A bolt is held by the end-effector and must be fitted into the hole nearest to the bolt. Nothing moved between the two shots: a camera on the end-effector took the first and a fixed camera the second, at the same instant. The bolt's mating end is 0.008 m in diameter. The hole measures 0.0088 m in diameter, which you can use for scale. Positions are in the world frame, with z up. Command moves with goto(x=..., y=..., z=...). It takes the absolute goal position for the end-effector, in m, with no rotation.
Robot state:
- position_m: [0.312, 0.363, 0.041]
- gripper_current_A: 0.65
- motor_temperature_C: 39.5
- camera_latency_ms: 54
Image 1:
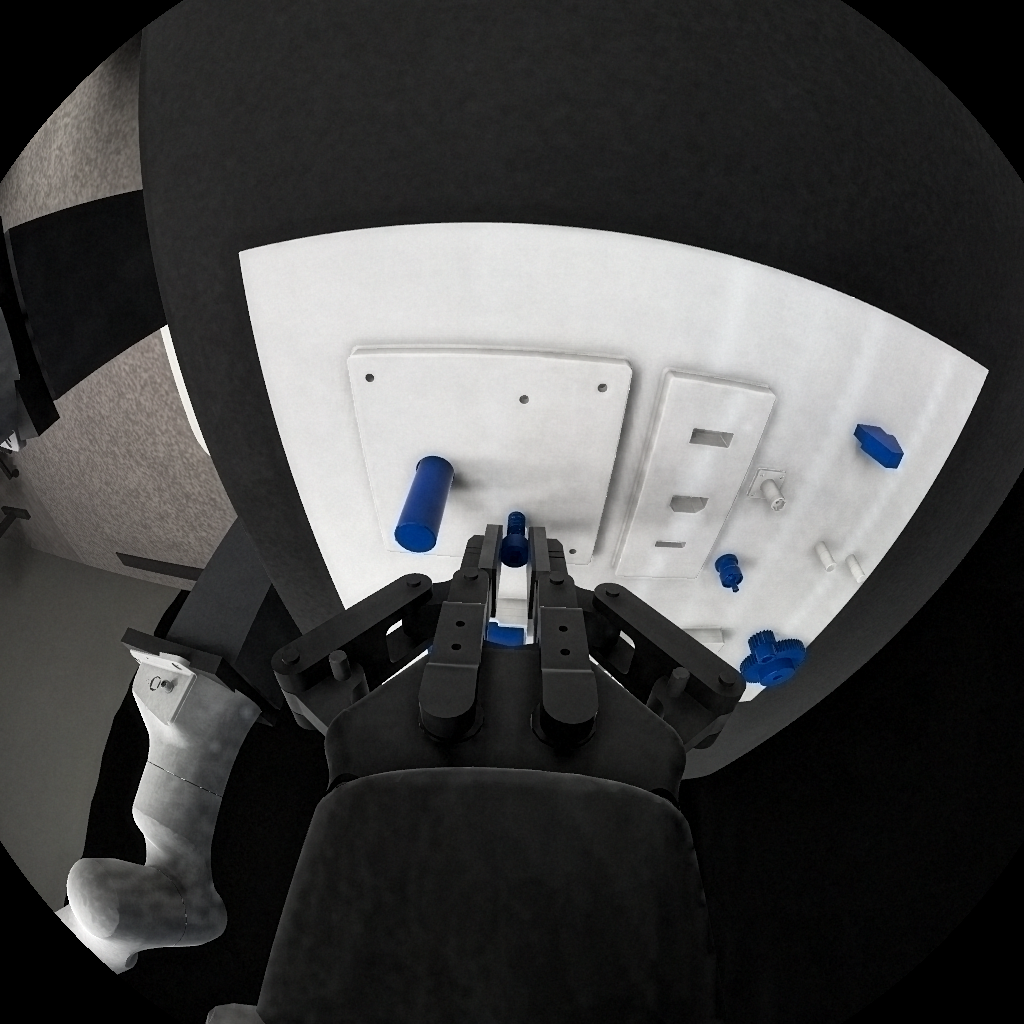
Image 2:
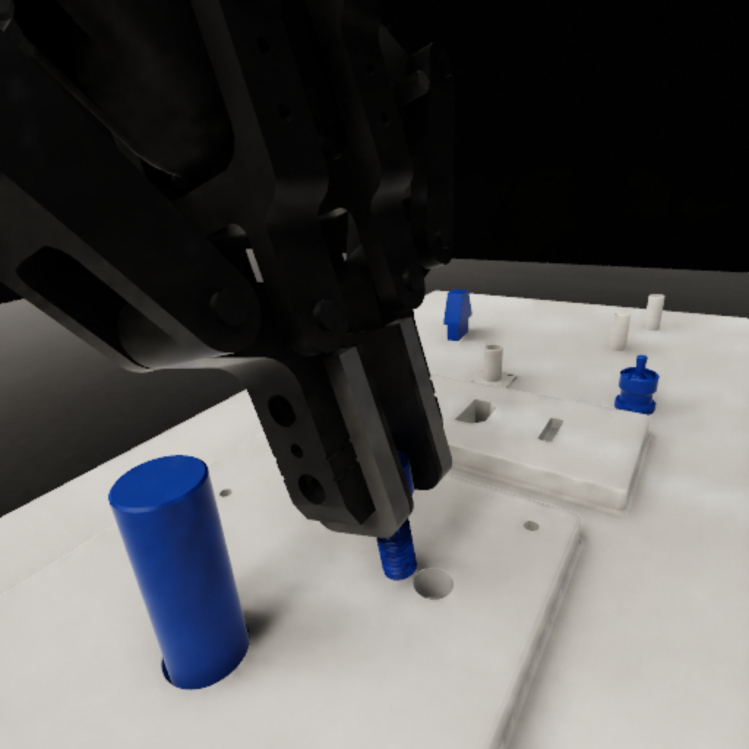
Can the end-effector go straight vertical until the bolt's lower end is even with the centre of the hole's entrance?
goto(x=0.312, y=0.363, z=0.040)
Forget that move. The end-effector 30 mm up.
goto(x=0.312, y=0.363, z=0.071)
